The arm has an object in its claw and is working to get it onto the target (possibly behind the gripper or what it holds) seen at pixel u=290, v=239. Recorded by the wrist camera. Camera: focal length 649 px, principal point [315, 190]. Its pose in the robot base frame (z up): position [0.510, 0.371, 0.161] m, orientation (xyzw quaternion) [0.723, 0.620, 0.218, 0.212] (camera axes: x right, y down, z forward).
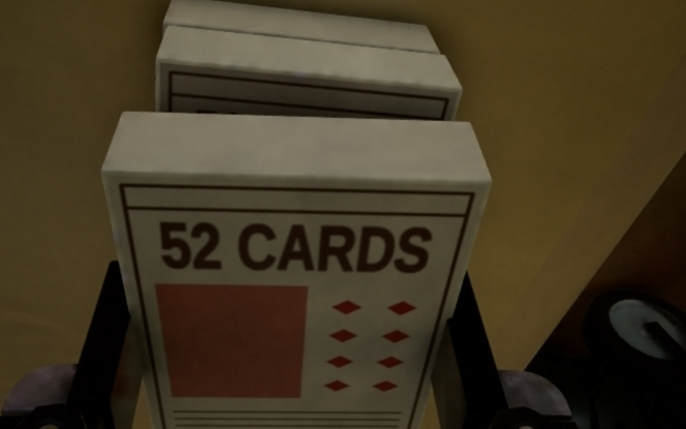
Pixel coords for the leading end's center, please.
[291, 279]

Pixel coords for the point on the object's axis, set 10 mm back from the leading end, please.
[291, 313]

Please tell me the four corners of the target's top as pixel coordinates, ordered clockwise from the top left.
[153, 55], [466, 87], [384, 366], [155, 355]

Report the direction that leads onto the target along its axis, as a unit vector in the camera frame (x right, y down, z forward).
[-0.05, -0.58, 0.81]

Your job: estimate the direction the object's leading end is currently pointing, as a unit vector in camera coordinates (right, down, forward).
[-0.03, -0.64, 0.77]

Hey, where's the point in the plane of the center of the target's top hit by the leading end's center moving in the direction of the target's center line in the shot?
[290, 240]

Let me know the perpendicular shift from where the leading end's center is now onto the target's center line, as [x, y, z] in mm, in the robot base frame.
[-0.3, 0.0, 0.0]

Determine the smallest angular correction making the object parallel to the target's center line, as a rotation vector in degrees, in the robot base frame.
[-2, -4, 0]

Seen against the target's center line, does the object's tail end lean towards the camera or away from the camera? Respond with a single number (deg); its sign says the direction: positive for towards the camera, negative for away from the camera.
-5

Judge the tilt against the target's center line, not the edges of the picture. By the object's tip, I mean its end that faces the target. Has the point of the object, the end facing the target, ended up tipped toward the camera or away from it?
Toward the camera

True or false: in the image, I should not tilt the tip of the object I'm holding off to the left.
False

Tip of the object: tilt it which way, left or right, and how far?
2° to the left

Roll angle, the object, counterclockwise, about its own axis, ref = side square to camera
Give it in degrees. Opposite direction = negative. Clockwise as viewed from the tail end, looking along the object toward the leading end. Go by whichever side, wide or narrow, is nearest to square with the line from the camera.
-2

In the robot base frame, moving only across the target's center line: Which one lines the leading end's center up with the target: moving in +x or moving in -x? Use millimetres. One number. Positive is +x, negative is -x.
0
